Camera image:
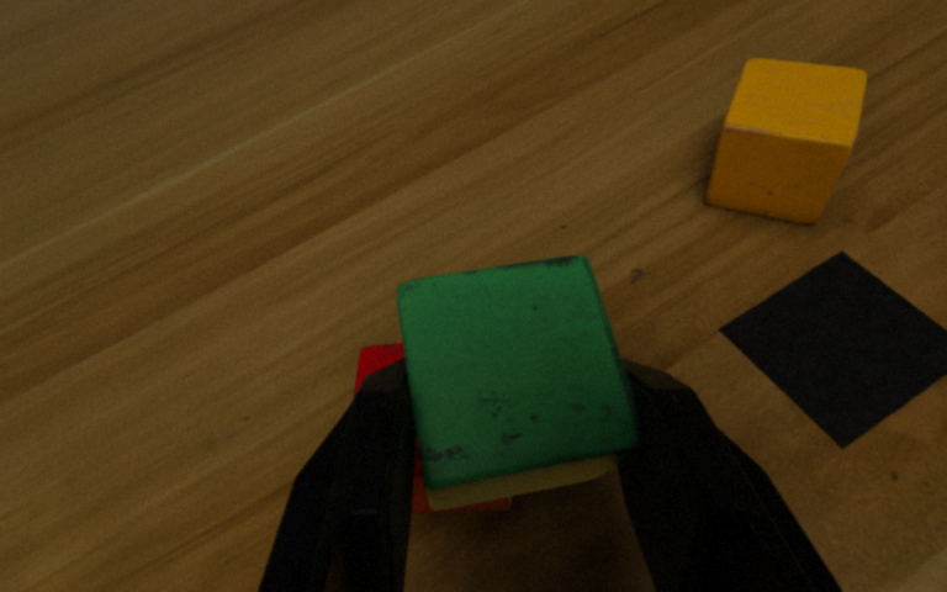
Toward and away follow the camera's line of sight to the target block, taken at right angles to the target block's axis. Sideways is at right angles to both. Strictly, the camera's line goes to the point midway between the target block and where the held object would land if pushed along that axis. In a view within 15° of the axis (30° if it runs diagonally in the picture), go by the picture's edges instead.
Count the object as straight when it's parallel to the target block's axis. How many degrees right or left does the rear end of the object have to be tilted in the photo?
7° left.

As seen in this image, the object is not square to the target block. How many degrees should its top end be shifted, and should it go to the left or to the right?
7 degrees, to the left

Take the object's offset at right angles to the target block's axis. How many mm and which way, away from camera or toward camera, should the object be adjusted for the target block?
16.5 mm away from the camera.

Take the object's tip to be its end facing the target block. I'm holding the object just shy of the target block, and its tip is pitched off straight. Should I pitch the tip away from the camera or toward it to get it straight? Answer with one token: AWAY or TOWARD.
TOWARD

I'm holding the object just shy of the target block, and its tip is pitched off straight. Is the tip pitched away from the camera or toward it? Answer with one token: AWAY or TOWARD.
AWAY

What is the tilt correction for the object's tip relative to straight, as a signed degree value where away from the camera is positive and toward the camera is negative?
-12°

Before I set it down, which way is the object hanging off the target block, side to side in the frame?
Right

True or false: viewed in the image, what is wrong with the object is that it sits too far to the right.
True

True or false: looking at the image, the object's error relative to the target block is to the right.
True

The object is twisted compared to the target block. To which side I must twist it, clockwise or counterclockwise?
Clockwise

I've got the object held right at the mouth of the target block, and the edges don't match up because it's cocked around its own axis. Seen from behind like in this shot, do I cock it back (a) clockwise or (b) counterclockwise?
a

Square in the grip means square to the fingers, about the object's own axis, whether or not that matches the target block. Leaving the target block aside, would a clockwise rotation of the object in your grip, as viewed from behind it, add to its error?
No

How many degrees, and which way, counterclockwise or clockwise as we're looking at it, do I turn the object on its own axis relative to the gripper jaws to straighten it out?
10 degrees clockwise
